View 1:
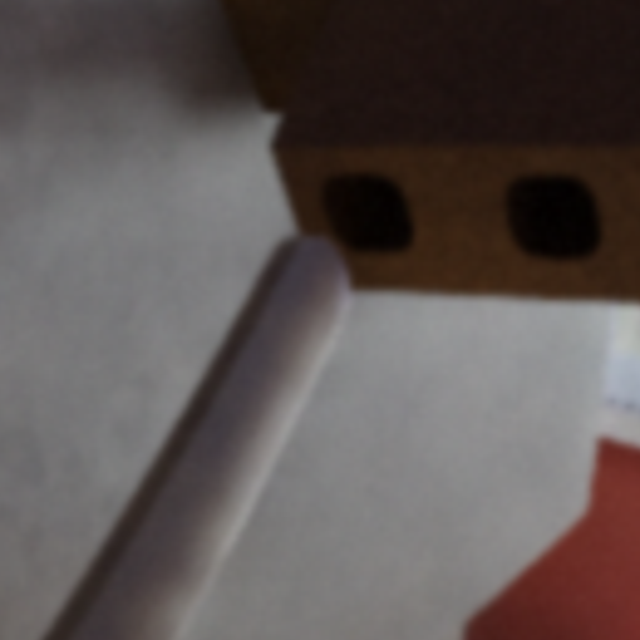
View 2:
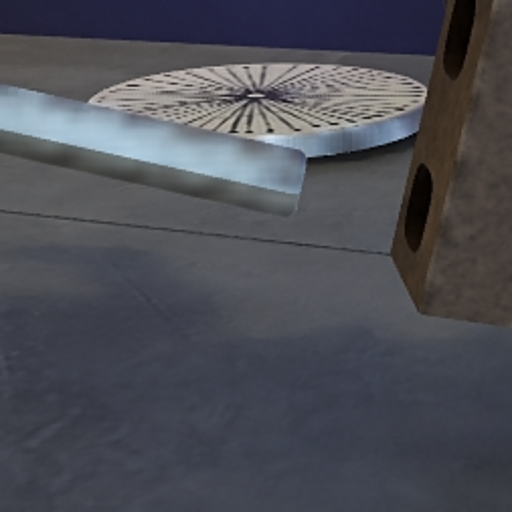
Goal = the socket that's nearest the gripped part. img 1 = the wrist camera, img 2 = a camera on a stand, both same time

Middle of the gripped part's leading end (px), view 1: (315, 271)
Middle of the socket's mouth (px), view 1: (367, 214)
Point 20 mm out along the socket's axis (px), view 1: (321, 332)
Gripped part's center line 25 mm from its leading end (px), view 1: (233, 416)
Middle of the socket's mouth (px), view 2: (417, 207)
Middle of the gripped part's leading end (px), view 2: (301, 185)
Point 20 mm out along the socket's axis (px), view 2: (275, 185)
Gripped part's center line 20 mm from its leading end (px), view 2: (160, 158)
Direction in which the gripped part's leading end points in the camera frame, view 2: [0.98, 0.19, 0.03]
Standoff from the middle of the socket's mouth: 15.6 mm
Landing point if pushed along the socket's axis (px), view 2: (410, 202)
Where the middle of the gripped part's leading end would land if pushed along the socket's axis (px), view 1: (351, 180)
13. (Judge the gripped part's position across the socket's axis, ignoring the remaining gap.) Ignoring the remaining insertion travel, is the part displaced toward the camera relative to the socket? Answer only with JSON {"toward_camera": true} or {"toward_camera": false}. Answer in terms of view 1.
{"toward_camera": true}
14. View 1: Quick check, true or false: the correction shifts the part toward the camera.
False
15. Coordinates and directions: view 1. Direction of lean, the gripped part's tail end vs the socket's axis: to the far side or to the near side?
Near side
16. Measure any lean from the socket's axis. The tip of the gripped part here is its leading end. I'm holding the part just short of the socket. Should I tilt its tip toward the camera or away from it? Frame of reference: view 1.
Toward the camera.
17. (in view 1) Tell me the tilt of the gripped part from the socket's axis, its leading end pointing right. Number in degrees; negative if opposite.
3.9
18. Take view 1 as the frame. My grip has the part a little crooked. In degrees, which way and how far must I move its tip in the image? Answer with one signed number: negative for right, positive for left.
3.9°
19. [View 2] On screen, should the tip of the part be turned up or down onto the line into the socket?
up
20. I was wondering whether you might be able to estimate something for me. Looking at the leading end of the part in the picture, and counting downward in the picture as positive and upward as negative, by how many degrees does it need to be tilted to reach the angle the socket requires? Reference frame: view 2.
-2.0°
